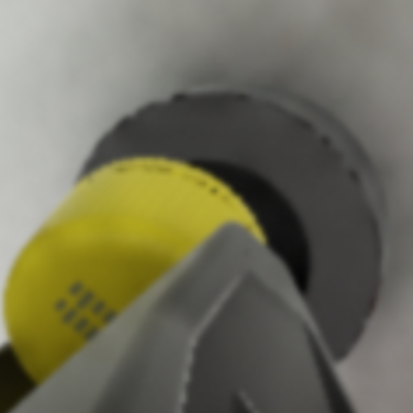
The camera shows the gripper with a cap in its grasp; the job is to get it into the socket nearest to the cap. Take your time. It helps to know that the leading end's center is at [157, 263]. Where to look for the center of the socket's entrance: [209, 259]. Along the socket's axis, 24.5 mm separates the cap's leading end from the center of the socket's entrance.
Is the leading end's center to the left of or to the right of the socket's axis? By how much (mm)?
Left, 0.6 mm
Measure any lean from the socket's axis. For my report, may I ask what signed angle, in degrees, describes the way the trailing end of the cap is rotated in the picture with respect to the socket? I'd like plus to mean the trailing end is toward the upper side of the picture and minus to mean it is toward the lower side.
-10°
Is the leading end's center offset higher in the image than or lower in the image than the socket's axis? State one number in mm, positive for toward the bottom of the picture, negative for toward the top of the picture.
-7.1
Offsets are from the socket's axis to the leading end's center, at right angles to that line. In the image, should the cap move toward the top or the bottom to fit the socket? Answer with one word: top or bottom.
bottom
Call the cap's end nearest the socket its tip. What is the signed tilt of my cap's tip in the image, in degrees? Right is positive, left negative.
-6°
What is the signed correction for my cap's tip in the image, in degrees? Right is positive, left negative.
6°
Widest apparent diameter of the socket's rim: 198 px
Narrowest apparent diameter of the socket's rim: 180 px
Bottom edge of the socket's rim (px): [206, 348]
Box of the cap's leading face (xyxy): [53, 157, 270, 354]
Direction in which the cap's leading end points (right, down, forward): [0.27, -0.49, 0.83]
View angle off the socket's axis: 25°
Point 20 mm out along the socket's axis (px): [171, 298]
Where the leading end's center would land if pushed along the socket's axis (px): [207, 219]
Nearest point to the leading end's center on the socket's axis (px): [160, 309]
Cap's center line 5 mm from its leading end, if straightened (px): [144, 274]
